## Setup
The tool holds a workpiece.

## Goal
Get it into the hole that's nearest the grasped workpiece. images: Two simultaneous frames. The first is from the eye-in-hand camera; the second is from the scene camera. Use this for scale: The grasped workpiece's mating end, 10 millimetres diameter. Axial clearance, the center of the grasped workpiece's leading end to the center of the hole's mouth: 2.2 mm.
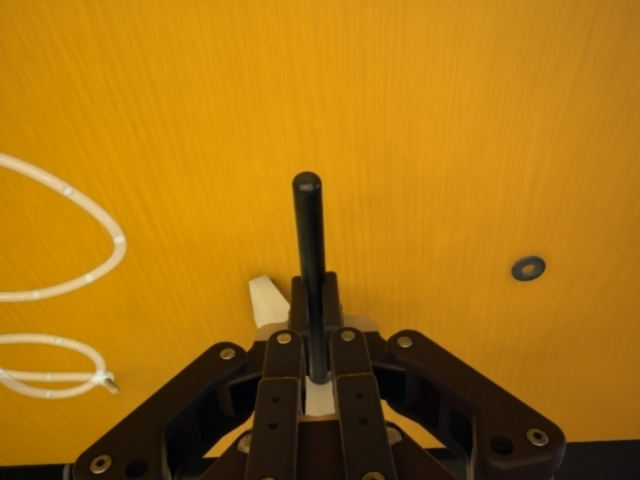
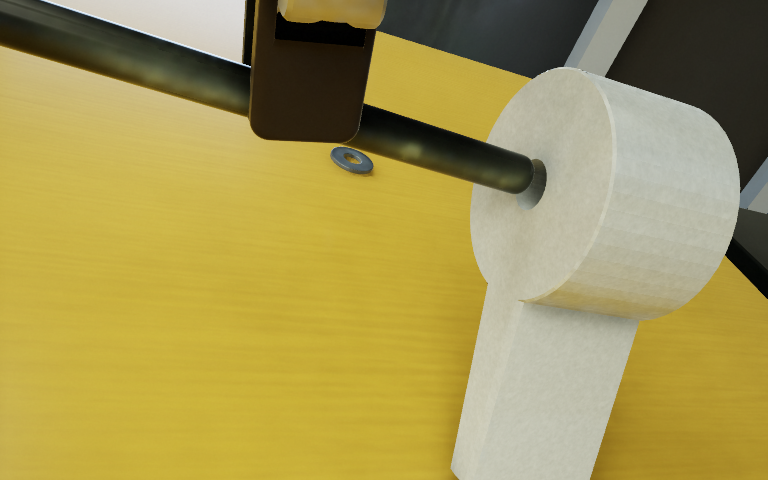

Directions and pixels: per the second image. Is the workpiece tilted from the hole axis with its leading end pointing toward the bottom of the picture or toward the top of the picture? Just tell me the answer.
Down
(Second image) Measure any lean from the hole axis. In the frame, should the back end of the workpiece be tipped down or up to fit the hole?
down
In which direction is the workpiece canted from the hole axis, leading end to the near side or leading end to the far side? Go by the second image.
Far side
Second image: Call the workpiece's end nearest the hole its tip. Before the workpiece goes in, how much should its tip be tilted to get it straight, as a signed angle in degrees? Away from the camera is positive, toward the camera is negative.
-3°
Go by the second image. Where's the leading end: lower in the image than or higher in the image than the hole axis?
Higher
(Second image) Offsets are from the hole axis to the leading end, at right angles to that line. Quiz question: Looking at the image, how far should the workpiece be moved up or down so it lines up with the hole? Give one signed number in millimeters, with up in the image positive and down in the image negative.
-1.5 mm
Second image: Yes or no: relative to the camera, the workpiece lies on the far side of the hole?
No
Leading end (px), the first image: [320, 373]
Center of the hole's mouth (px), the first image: [320, 373]
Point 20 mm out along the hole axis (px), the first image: [319, 349]
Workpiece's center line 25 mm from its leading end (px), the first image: [318, 345]
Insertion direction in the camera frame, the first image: [0.02, 0.76, 0.65]
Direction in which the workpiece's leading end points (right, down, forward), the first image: [0.04, 0.71, 0.70]
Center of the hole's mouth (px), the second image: [530, 184]
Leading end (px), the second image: [526, 177]
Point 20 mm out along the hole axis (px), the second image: [461, 168]
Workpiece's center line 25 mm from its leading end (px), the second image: [440, 151]
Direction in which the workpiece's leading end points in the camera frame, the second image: [0.88, 0.20, 0.43]
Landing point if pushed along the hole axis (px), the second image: [533, 179]
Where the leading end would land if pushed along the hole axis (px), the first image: [320, 376]
